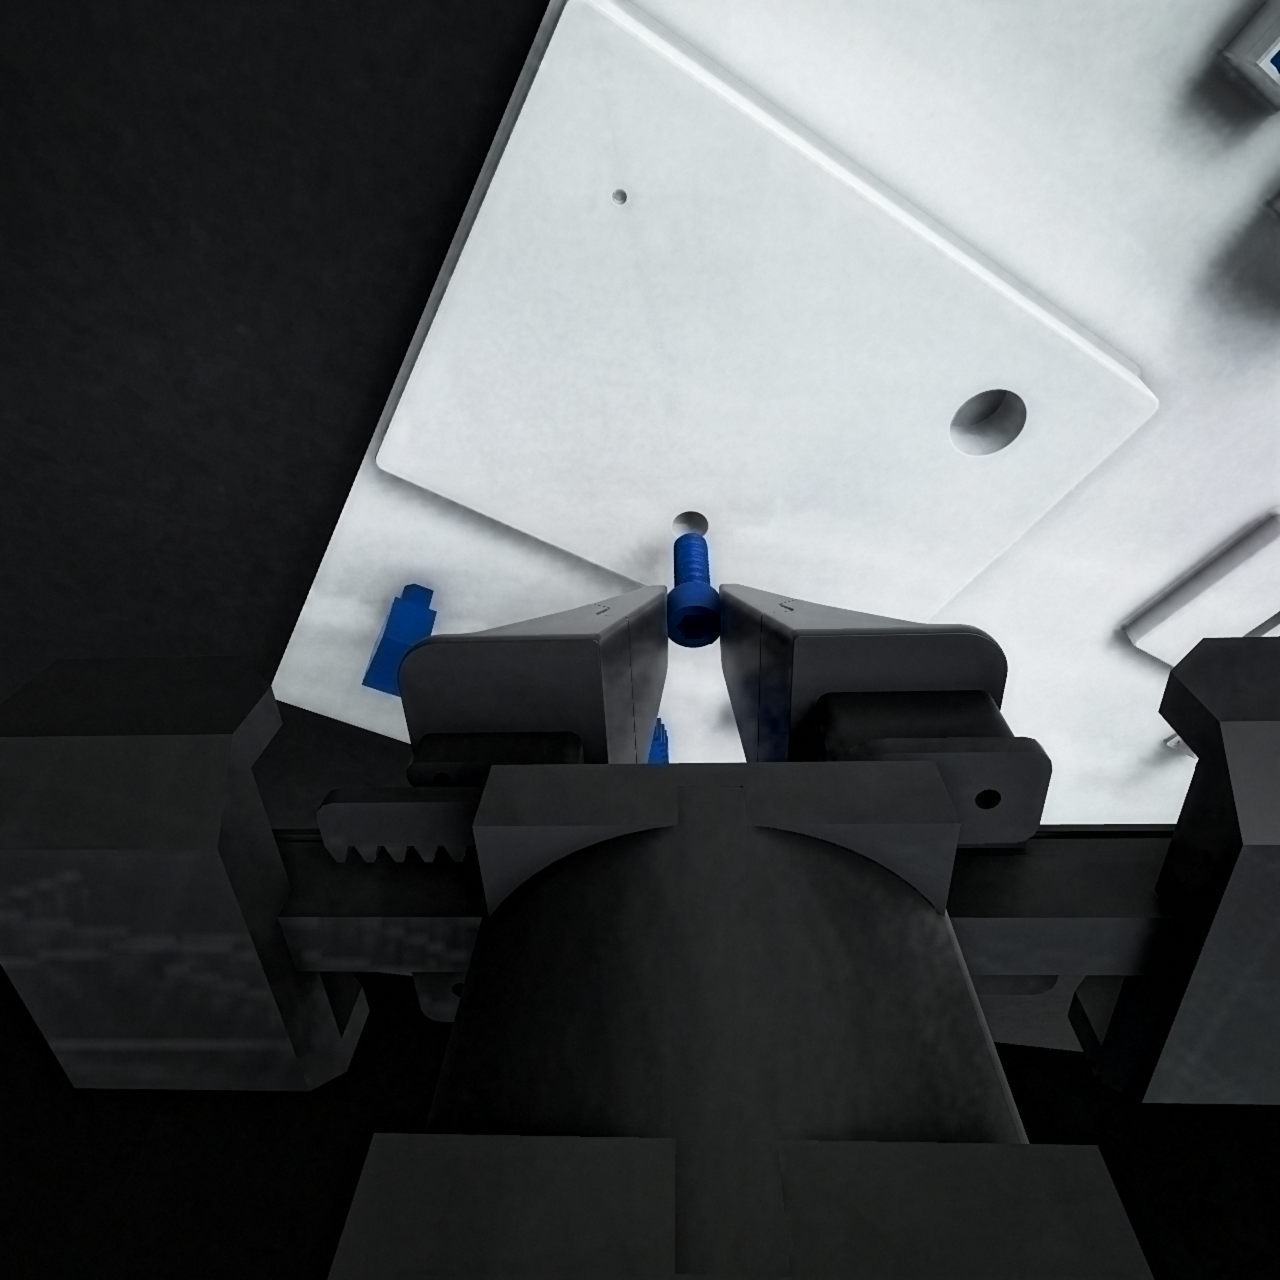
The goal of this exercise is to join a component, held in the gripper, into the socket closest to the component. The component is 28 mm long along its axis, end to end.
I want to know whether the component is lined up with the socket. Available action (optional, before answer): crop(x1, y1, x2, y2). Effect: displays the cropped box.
crop(620, 450, 810, 640)
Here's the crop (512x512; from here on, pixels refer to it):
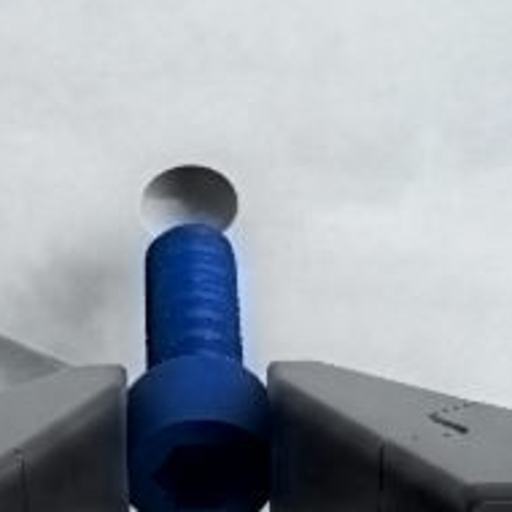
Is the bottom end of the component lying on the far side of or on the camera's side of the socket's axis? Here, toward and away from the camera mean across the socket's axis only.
camera's side
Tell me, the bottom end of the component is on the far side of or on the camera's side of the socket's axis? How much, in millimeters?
camera's side, 4 mm
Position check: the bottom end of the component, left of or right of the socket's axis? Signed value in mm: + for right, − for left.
0
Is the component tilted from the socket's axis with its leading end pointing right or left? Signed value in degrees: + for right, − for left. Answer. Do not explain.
1
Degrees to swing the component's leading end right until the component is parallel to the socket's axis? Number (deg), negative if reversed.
-1
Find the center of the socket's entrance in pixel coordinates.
(188, 206)
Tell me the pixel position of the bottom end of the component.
(190, 260)
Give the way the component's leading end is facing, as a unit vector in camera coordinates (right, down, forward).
[0.02, -0.69, 0.72]
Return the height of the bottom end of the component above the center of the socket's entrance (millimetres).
14 mm
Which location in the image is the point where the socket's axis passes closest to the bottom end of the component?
(195, 299)
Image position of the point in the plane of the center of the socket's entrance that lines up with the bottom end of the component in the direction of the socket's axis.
(183, 168)
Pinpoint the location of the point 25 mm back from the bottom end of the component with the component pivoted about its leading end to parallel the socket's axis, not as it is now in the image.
(204, 451)
